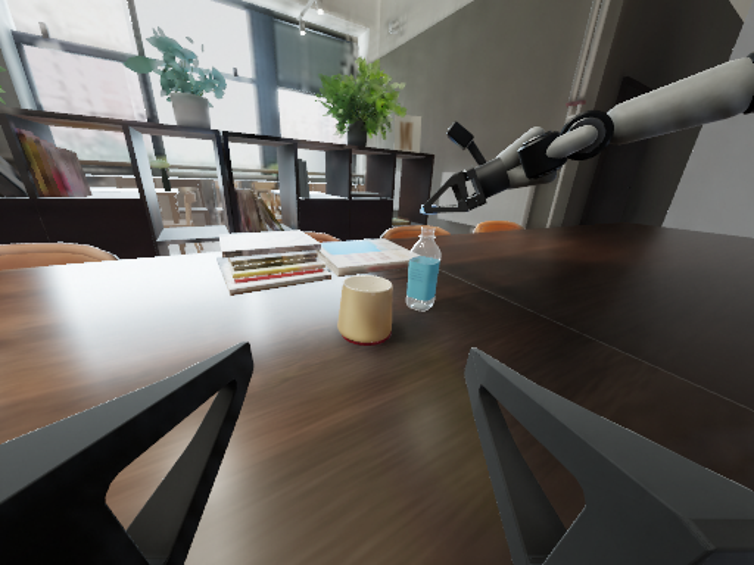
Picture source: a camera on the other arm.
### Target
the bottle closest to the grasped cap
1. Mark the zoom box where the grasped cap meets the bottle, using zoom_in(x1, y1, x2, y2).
zoom_in(370, 150, 520, 300)
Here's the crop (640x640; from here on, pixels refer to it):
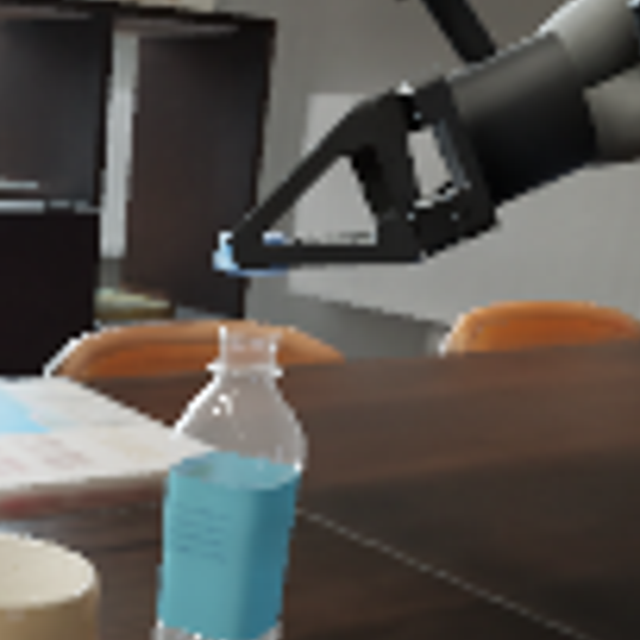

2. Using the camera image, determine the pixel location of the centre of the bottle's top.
[249, 333]

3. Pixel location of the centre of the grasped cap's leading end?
[251, 270]

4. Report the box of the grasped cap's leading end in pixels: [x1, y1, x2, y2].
[217, 266, 285, 274]

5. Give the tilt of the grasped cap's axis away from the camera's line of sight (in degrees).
85

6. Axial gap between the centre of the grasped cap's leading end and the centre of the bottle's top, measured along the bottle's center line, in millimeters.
Hard to tell at this size: about 15 to 71 mm. A closer look would settle it.

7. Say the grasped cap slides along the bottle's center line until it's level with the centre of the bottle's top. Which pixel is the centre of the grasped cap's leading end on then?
[244, 330]

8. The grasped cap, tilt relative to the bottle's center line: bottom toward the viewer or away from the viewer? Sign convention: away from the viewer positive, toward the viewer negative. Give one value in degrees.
-1
